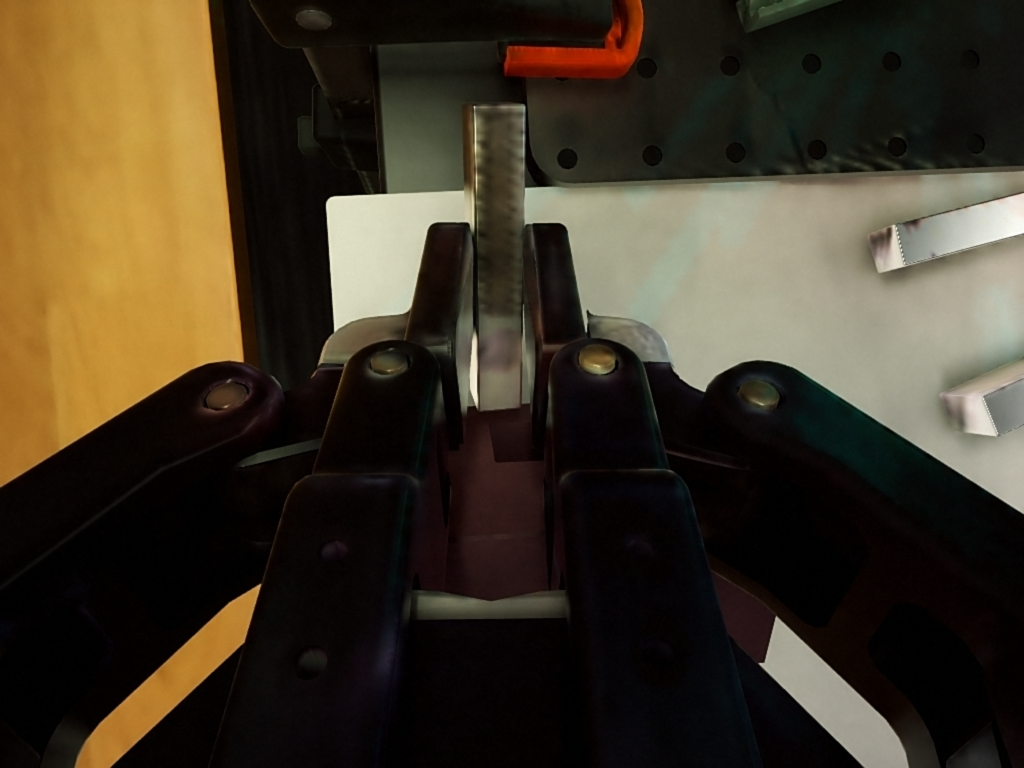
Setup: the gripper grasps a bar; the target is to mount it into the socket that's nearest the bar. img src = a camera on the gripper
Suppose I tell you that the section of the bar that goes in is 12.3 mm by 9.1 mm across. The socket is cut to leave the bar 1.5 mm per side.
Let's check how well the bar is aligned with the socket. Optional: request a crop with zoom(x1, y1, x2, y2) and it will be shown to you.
zoom(350, 120, 690, 460)
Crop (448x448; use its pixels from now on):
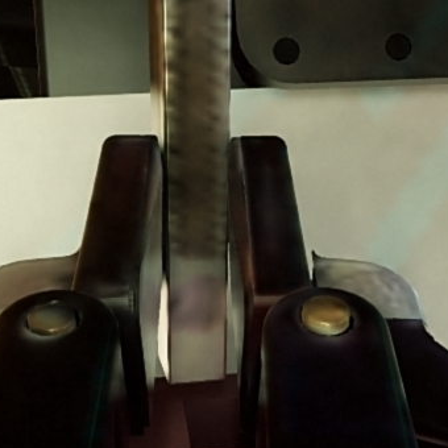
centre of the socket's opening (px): (226, 422)
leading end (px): (191, 368)
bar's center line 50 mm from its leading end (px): (188, 36)
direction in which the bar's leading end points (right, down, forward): [0.00, 0.90, 0.44]
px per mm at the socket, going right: 6.5
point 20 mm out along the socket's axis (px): (227, 302)
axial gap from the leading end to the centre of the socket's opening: 5 mm
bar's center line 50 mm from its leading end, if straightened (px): (188, 36)
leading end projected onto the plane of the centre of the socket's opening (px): (191, 395)

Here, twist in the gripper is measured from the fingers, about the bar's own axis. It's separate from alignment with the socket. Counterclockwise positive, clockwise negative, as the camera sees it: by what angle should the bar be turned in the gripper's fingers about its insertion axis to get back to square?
-11°

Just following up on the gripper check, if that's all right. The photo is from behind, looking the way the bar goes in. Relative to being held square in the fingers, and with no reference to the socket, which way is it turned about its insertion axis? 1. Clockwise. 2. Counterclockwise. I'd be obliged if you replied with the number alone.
2

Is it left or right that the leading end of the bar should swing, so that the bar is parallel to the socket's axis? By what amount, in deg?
0°

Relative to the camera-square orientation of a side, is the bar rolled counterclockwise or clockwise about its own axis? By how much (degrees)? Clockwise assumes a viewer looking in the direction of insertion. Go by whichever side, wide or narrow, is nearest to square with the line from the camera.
counterclockwise, 10°

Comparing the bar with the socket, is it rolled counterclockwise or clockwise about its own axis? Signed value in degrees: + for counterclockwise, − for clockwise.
5

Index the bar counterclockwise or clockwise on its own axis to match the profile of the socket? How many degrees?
clockwise, 5°

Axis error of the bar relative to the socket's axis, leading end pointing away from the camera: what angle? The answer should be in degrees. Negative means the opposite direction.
0

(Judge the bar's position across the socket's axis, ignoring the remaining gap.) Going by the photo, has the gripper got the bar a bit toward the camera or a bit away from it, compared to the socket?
A bit away from the camera, 8 mm.
